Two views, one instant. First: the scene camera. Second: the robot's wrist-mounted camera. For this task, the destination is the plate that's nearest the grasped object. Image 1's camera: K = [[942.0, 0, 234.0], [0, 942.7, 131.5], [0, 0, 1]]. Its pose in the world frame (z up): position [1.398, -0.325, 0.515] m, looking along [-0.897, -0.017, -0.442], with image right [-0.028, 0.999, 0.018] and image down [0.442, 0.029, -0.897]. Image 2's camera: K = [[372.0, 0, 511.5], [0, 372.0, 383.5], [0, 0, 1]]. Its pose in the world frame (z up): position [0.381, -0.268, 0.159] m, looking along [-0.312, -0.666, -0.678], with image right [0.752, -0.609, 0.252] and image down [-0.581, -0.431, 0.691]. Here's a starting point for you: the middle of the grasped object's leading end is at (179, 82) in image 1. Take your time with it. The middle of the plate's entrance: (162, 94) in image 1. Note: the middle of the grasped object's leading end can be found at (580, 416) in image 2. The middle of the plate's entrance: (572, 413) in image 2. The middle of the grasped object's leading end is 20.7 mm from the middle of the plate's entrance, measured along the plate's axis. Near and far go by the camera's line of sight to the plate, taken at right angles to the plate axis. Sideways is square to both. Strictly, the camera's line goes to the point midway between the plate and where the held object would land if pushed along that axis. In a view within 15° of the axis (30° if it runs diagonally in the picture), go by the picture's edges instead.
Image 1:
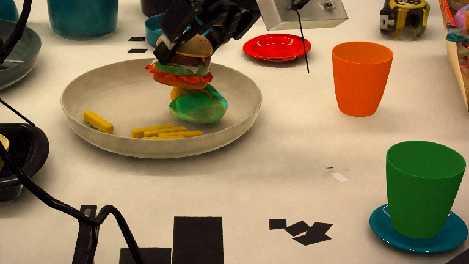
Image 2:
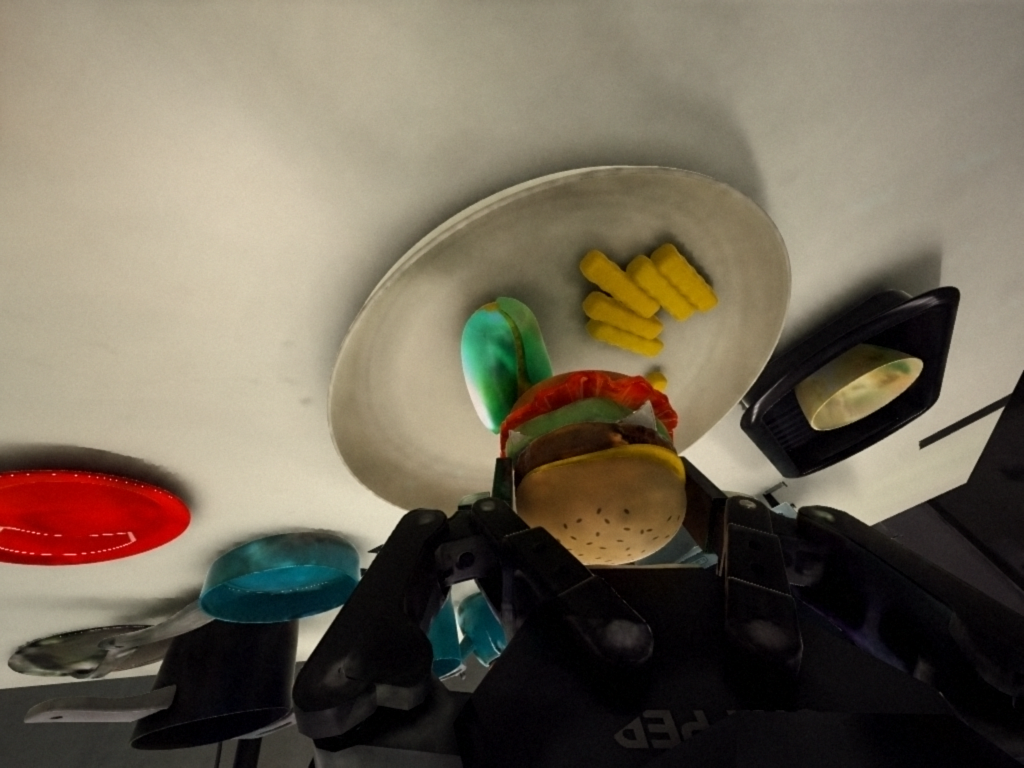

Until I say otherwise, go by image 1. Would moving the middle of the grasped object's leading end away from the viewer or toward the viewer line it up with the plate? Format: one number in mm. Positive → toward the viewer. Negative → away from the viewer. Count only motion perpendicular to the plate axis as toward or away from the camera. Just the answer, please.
-11.4
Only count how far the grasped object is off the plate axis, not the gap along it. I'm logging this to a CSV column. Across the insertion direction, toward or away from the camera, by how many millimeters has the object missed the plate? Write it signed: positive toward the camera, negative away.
11.4
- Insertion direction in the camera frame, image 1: [-0.02, 0.90, 0.44]
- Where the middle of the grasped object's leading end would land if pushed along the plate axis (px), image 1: (179, 98)
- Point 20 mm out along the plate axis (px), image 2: (586, 441)
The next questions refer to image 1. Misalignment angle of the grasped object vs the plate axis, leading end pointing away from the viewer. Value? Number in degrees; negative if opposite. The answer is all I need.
-12
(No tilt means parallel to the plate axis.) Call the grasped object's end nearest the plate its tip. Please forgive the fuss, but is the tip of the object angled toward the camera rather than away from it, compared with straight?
Yes
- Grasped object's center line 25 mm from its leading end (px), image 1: (182, 62)
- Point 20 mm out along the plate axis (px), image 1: (162, 79)
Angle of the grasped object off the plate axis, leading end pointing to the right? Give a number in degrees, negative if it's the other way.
-8
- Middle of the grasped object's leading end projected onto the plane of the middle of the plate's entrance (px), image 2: (565, 386)
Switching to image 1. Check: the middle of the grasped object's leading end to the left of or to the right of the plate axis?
Right
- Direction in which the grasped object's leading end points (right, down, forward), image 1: [-0.14, 0.96, 0.23]
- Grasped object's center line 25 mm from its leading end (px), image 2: (587, 463)
